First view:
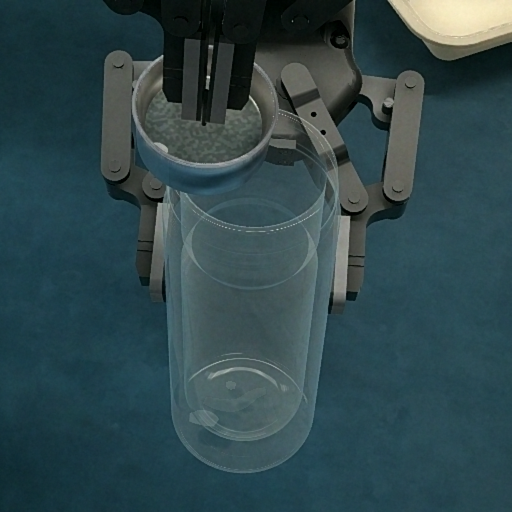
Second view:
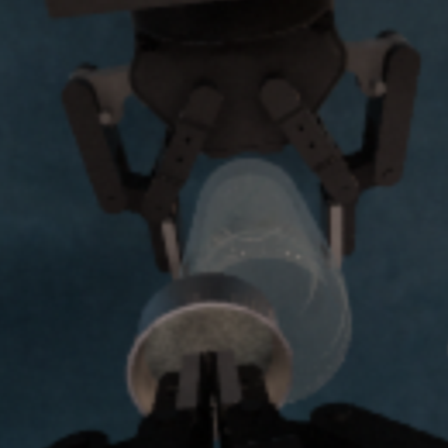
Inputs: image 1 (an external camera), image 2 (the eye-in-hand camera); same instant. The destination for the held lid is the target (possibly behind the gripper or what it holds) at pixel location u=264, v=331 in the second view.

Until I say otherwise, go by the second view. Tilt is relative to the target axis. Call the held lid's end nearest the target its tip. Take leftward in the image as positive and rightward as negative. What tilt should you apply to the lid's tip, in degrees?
-4.2°
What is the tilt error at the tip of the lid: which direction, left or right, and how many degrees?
Left, 4.2°
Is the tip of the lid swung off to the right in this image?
No.
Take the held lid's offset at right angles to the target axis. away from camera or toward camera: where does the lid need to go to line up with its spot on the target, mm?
away from camera, 3.0 mm
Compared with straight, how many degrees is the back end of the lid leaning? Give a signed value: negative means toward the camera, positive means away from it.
+8.5°
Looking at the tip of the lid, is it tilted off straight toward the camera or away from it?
Toward
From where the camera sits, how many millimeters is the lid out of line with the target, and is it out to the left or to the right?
19.2 mm, to the left
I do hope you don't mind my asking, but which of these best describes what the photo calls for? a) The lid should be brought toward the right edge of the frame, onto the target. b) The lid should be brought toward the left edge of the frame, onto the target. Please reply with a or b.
a
